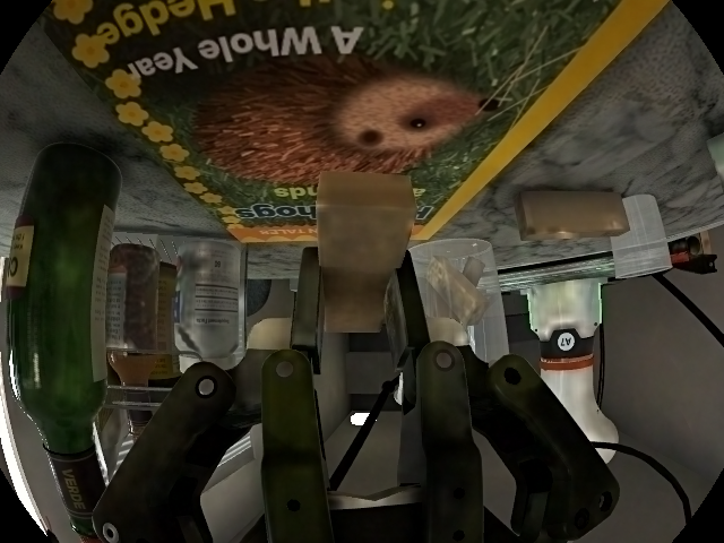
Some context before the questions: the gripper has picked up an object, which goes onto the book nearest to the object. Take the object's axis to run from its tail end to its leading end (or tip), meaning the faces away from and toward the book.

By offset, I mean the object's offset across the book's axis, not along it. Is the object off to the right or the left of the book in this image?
The right

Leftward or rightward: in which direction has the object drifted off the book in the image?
Rightward

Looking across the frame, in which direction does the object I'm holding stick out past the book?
To the right.

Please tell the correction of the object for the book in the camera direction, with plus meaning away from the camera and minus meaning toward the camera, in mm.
-14 mm

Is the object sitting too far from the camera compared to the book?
Yes

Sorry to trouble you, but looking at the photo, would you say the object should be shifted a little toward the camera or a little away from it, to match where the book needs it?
toward

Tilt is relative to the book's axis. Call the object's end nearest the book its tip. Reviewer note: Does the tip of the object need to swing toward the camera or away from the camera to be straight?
The tip needs to swing 26° toward the camera.

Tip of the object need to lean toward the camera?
Yes
